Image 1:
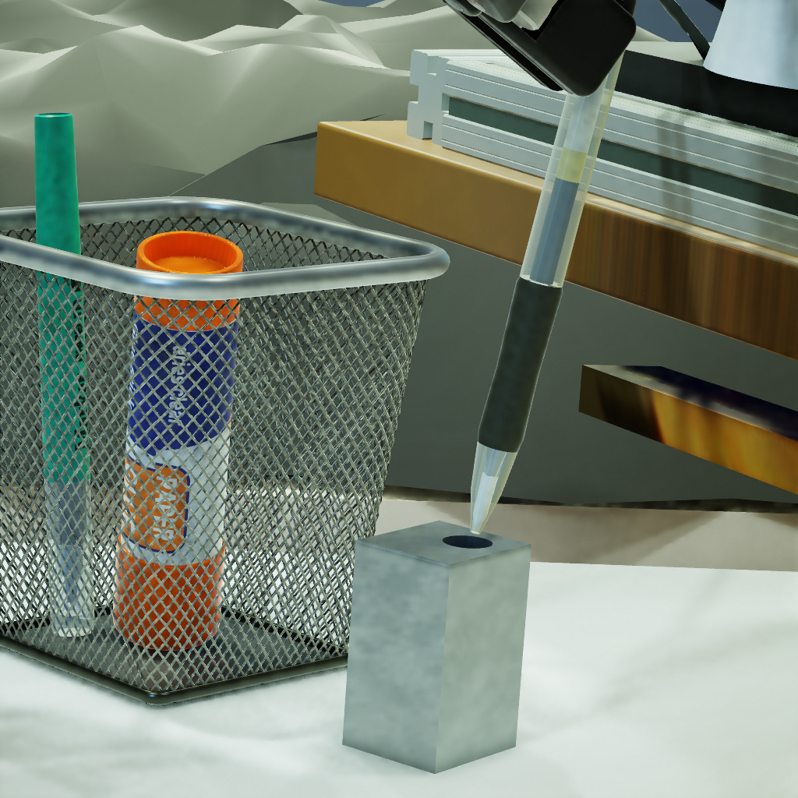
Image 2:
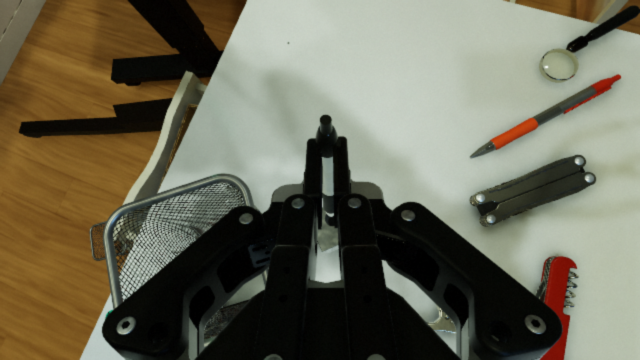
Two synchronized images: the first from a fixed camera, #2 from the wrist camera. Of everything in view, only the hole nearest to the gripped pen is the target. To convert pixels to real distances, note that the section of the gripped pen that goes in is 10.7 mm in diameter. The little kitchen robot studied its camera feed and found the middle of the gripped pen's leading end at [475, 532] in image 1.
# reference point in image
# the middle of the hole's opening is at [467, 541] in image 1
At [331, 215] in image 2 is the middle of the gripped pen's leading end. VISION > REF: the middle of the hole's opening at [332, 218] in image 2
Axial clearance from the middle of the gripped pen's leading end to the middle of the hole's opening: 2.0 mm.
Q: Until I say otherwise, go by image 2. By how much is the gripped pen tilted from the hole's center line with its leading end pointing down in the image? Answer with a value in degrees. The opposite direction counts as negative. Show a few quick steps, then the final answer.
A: Leading end at [331, 215]
50 mm back along its center line: [330, 194]
If it were straight, that would be at [323, 206]
The difference has a component of 12.3 px up in the image
At about 1.57 px/mm, that's 12.3 / 1.57 = 7.8 mm
Its top leans asin(7.8 / 50) = 9° that way, so its leading end points down in the image
Answer: 9
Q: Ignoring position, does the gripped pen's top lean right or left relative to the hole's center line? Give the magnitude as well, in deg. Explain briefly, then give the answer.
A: Leading end at [331, 215]
50 mm back along its center line: [330, 194]
If it were straight, that would be at [323, 206]
The difference has a component of 6.4 px right
At about 1.58 px/mm, that's 6.4 / 1.58 = 4.1 mm
Its top leans asin(4.1 / 50) = 5° that way, so its leading end points left
Answer: 5° right
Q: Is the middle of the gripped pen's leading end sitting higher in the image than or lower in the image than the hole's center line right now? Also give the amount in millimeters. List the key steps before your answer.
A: Leading end at [331, 215], hole at [332, 218]
Gap along the axis ≈ 2.0 mm
Pushed straight in, it lands at [331, 215]
Its miss has a component of 3.0 px up in the image
Scale that way ≈ 1.31 px/mm
Offset = 3.0 / 1.31 = 2.3 mm
Answer: 2.3 mm higher
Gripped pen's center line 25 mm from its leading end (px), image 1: [501, 431]
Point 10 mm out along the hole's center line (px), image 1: [470, 500]
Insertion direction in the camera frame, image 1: [-0.07, 0.98, 0.20]
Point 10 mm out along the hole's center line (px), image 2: [331, 217]
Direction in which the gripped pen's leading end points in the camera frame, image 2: [0.04, 0.36, 0.93]
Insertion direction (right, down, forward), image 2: [0.13, 0.20, 0.97]
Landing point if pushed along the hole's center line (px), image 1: [474, 540]
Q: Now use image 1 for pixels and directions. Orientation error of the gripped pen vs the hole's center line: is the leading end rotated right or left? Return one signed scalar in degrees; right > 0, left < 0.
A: -10
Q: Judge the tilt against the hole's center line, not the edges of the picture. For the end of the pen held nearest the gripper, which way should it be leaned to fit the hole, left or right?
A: left
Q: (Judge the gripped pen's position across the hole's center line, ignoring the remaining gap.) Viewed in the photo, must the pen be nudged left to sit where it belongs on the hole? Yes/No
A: Yes
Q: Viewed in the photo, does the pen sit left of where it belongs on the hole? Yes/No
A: No
